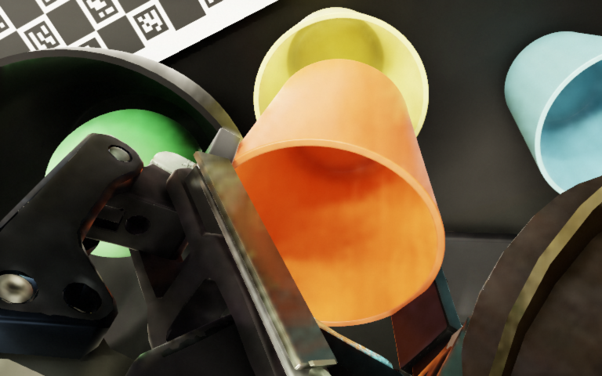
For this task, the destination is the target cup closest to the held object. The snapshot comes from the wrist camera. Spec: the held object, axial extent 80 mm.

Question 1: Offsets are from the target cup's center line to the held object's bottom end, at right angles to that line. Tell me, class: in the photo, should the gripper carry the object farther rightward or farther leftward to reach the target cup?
It should carry it farther rightward.
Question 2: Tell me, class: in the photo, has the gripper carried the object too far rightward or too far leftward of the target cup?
It has carried it too far leftward.
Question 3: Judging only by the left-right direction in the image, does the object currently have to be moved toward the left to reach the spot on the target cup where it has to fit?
No
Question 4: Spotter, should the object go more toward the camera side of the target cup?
Yes
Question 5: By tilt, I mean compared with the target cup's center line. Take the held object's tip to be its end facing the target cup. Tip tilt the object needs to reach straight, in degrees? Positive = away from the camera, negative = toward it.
+8°
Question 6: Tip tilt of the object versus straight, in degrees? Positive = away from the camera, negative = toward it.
-8°
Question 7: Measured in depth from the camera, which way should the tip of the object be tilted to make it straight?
Away from the camera
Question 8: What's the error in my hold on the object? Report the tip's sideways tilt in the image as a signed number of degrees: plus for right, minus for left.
9°
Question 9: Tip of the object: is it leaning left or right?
Right.
